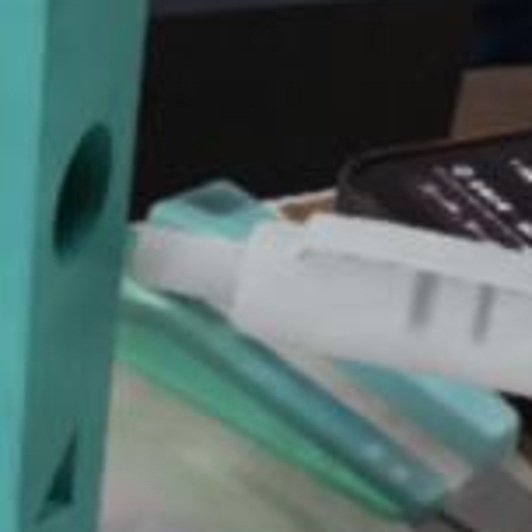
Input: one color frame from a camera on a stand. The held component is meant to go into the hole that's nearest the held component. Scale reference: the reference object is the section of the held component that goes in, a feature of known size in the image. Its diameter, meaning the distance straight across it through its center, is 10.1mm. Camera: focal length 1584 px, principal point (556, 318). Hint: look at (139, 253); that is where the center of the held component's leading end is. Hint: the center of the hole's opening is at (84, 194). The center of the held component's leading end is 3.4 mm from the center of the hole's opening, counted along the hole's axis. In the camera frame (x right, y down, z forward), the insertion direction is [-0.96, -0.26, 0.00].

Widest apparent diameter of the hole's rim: 149 px
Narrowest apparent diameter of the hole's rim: 46 px
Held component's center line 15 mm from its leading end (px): (318, 291)
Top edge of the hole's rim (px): (104, 121)
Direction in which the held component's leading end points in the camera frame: [-0.98, -0.21, -0.02]
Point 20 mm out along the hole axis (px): (332, 262)
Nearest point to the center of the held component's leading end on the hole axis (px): (126, 206)
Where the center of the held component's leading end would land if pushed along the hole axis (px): (99, 242)
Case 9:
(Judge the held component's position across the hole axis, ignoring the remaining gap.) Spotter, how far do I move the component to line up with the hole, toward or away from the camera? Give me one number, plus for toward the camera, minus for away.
+7.4 mm
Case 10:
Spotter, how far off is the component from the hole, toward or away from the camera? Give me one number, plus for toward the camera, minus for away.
-7.4 mm
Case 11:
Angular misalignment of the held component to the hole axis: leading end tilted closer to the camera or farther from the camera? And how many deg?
1 deg closer
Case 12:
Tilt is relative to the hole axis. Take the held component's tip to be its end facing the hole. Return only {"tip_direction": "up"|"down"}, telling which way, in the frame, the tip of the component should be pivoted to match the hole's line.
{"tip_direction": "up"}
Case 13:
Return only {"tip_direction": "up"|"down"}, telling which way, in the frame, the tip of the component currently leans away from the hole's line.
{"tip_direction": "down"}
